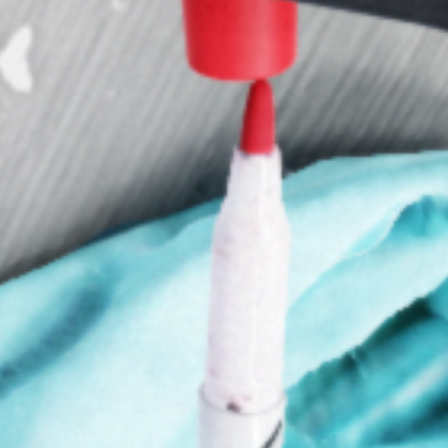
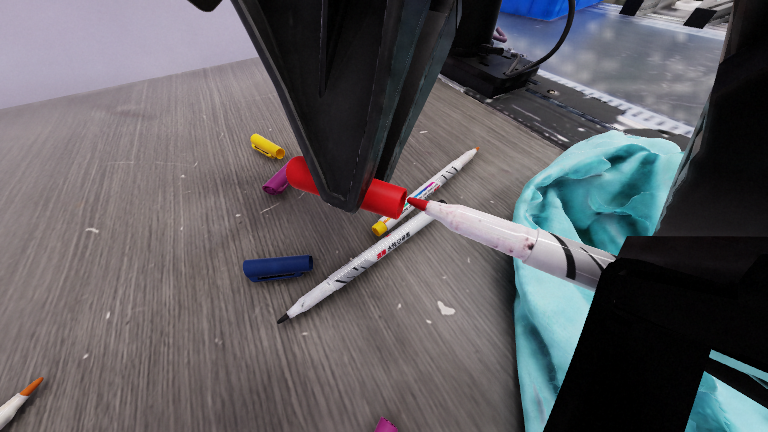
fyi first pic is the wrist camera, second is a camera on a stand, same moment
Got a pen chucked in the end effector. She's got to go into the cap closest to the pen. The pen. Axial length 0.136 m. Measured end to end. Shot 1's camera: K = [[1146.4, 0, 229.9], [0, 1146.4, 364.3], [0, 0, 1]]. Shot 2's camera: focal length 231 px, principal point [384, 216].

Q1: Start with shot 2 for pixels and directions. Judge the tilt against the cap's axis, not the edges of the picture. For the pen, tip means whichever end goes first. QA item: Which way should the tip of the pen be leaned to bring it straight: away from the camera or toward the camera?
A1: The tip should be leaned 8° toward the camera.
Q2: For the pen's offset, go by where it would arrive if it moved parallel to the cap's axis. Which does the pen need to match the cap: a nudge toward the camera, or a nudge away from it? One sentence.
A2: It needs a nudge away from the camera.
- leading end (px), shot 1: [261, 79]
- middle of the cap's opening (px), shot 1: [241, 58]
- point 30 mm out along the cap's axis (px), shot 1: [250, 308]
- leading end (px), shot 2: [407, 199]
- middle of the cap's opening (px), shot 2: [401, 204]
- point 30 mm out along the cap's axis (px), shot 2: [496, 234]
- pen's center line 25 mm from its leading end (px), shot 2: [486, 229]
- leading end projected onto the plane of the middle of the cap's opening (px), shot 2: [403, 198]
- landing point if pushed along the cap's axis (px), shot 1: [260, 65]
